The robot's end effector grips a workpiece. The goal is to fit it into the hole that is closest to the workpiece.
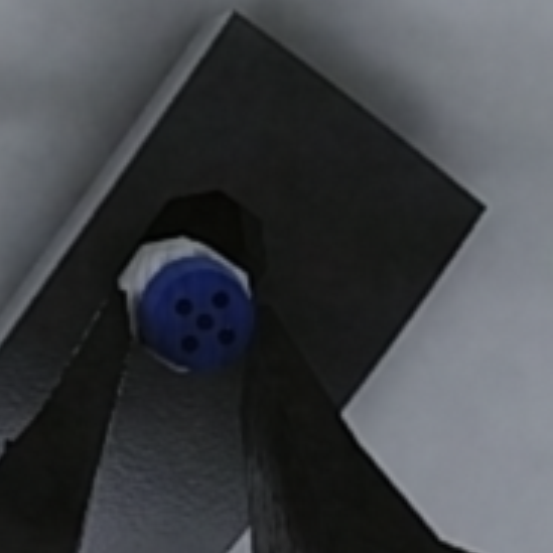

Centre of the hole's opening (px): [203, 255]
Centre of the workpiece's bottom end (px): [170, 289]
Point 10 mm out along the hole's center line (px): [211, 265]
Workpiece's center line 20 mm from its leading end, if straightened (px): [183, 313]
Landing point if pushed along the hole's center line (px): [170, 288]
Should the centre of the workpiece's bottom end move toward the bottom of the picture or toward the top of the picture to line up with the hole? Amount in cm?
Up, 0.73 cm
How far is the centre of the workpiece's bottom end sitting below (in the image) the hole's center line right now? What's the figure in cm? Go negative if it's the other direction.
0.73
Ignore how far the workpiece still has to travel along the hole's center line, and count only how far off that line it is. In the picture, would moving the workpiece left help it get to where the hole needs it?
No
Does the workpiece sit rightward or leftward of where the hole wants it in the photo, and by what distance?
Leftward, 7.3 mm
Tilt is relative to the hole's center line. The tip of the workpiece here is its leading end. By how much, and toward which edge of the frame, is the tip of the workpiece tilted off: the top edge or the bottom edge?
7° toward the bottom edge
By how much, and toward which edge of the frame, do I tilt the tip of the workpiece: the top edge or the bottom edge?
7° toward the top edge
